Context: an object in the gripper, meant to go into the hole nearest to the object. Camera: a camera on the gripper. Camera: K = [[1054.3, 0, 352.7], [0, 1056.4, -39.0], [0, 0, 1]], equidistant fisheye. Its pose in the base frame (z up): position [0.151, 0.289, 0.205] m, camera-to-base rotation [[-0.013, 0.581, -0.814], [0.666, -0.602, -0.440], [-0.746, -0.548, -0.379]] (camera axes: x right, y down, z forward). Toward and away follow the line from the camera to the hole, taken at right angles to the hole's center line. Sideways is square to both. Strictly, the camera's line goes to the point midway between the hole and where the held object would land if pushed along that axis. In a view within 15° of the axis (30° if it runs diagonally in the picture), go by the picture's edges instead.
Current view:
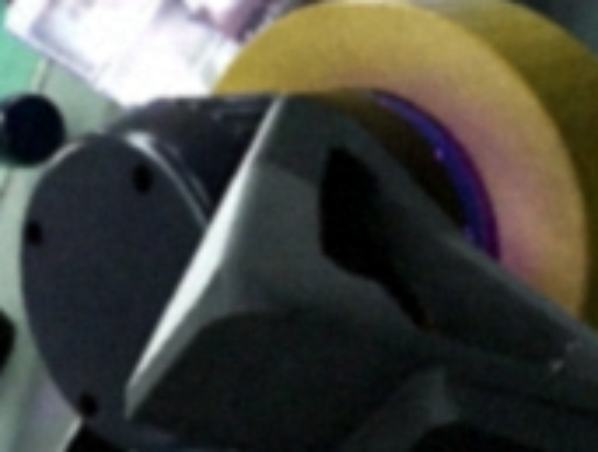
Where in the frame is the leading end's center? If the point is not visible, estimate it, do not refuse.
(360, 234)
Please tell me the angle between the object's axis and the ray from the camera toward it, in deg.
36.8
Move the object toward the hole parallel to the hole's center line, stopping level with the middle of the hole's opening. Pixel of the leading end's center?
(366, 232)
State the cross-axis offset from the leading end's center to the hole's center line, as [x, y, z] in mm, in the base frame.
[0.2, -1.3, -0.2]
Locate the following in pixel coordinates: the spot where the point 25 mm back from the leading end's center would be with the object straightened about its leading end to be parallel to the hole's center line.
(283, 264)
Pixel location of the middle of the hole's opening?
(362, 237)
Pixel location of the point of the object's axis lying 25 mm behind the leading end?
(278, 257)
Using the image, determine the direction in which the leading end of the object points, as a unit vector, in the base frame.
[-0.64, 0.00, -0.77]
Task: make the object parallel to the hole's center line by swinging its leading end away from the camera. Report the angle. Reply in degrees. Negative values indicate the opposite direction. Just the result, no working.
0.7
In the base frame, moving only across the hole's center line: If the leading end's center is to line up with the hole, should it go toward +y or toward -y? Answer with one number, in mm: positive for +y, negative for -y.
-1.3
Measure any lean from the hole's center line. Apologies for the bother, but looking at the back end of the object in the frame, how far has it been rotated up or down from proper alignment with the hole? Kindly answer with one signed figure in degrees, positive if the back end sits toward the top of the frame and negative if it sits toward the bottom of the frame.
+3.4°
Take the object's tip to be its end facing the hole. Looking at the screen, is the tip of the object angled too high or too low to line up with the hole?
Too low
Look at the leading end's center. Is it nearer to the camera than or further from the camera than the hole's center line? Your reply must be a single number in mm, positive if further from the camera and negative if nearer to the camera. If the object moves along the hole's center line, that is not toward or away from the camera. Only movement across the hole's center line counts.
-1.2
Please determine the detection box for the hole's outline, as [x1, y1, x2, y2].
[245, 87, 498, 379]
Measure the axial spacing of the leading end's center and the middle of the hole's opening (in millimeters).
2.2
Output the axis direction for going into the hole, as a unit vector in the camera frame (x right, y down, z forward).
[0.55, 0.00, 0.83]
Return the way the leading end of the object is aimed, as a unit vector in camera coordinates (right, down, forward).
[0.58, 0.05, 0.81]
